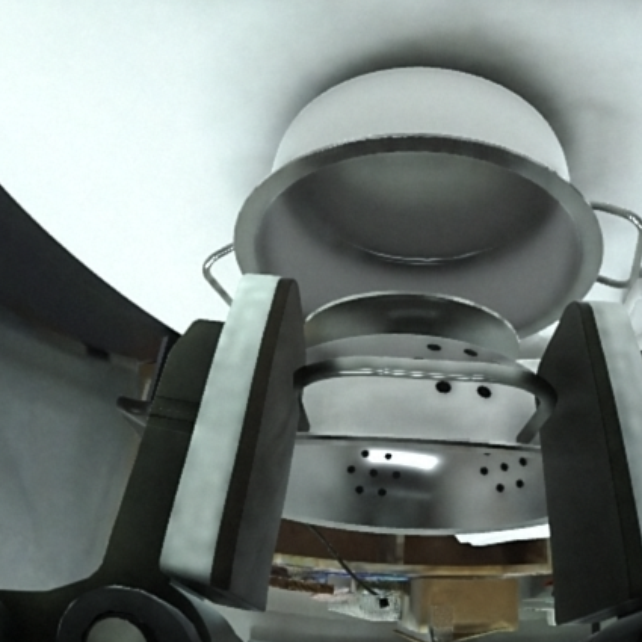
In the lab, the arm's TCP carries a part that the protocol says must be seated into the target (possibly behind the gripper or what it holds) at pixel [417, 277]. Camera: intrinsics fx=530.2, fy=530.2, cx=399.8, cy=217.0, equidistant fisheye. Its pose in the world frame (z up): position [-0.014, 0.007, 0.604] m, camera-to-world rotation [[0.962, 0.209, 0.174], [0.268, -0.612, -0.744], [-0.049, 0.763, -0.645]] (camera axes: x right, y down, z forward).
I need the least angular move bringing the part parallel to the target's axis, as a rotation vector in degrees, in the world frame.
[1, 0, 0]
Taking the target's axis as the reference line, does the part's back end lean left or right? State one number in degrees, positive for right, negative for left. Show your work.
Leading end at x=408, y=351
30 mm back along its center line: x=403, y=463
If it were straight, that would be at x=403, y=464
The difference has a component of 0.1 px left
At about 4.33 px/mm, that's 0.1 / 4.33 = 0.0 mm
Its back end leans asin(0.0 / 30) = 0° that way
Answer: 0
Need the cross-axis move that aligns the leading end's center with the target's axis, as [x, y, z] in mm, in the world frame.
[0.1, 4.8, 0.0]
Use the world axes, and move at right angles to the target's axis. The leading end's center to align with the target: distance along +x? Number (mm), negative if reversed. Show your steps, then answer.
Move right ≈ 1.4 mm, along [0.96, 0.27, 0.00]
Move to the far side ≈ -4.6 mm, along [0.27, -0.96, 0.00]
x: 1.4 × 0.96 + -4.6 × 0.27 = 0.1 mm
Answer: 0.1
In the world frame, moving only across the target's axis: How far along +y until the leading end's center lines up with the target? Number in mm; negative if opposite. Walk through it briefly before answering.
Move right ≈ 1.4 mm, along [0.96, 0.27, 0.00]
Move to the far side ≈ -4.6 mm, along [0.27, -0.96, 0.00]
y: 1.4 × 0.27 + -4.6 × -0.96 = 4.8 mm
Answer: 4.8
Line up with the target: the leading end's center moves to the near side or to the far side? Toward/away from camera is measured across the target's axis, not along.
near side
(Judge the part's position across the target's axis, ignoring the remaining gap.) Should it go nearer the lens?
Yes
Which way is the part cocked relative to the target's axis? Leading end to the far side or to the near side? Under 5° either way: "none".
none
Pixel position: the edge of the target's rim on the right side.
x=579, y=281
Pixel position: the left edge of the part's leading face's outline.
x=300, y=344
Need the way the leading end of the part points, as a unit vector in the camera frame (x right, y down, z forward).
[0.05, -0.75, 0.66]
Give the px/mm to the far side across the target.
2.1
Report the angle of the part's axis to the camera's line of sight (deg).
63°
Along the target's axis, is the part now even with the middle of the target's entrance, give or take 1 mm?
no
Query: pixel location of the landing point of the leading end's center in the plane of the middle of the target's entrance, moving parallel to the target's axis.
x=411, y=286
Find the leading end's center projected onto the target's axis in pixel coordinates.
x=414, y=343
